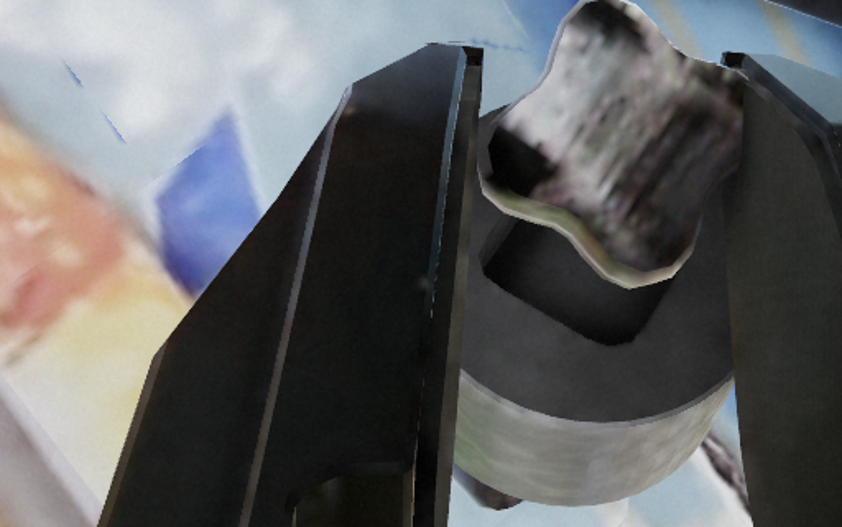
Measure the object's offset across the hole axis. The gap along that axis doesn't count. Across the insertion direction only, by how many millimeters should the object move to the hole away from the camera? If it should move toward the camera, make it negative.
+7.3 mm
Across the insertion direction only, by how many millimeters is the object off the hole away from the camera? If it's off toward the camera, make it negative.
-7.3 mm
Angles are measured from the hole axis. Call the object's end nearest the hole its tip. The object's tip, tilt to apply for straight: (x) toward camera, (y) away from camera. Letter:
x
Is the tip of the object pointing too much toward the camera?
No
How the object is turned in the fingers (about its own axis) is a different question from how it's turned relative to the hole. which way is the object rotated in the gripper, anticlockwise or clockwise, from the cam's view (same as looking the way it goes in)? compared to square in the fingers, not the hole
clockwise
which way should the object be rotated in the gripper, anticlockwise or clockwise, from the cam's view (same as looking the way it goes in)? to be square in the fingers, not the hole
anticlockwise
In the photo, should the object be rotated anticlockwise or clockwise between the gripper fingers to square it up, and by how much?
It should be rotated 31° anticlockwise between the fingers.
